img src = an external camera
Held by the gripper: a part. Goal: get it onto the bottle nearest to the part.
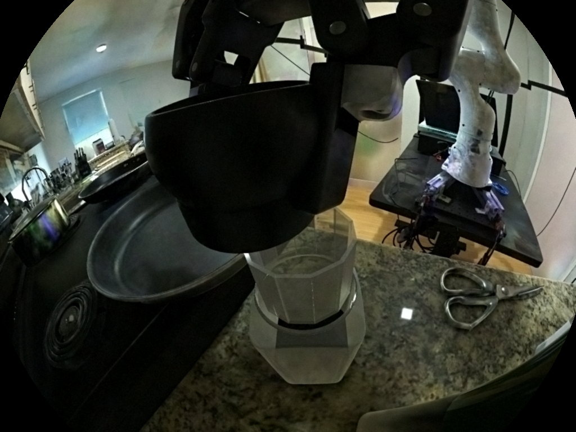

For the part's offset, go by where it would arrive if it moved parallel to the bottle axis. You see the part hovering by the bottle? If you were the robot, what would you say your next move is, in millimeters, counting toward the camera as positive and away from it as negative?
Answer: +8.5 mm

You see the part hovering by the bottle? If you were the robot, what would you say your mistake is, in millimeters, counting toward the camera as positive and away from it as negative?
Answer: -8.5 mm

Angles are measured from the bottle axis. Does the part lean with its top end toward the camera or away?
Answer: toward

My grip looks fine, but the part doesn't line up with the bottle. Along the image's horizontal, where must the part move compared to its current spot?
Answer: To the right of it.

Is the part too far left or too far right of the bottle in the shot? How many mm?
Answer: Left, 14.0 mm

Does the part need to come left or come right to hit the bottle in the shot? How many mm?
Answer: Right, 14.0 mm

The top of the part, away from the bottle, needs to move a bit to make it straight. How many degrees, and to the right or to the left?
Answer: 2.3° to the left

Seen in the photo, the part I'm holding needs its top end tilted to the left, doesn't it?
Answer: Yes

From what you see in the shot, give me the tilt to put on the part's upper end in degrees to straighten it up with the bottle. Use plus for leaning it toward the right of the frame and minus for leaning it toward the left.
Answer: -2.3°
